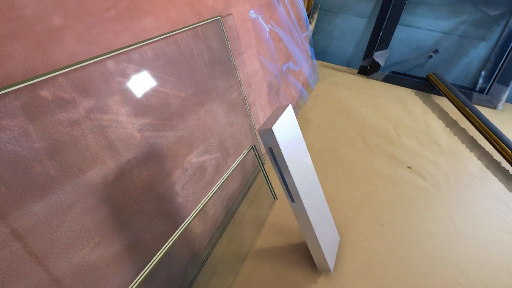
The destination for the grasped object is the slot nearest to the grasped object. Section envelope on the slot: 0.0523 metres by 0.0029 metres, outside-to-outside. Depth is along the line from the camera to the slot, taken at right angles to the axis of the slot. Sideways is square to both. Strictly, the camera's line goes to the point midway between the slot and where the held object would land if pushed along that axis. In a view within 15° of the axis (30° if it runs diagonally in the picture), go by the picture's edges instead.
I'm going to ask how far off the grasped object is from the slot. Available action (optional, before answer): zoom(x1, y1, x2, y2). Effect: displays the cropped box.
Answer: zoom(140, 68, 360, 288)
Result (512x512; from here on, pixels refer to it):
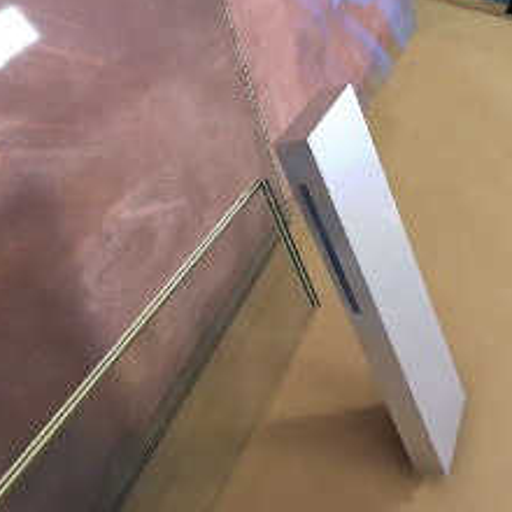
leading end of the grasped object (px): [292, 242]
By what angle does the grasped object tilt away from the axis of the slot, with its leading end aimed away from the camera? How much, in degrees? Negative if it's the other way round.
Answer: +1
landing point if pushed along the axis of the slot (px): [296, 236]
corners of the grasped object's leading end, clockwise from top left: [260, 177], [266, 176], [322, 302], [316, 302]
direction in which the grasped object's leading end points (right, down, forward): [0.41, -0.51, 0.75]
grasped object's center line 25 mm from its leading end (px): [259, 293]
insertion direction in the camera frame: [0.41, -0.53, 0.74]
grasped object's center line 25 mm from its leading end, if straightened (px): [259, 294]
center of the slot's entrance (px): [331, 252]
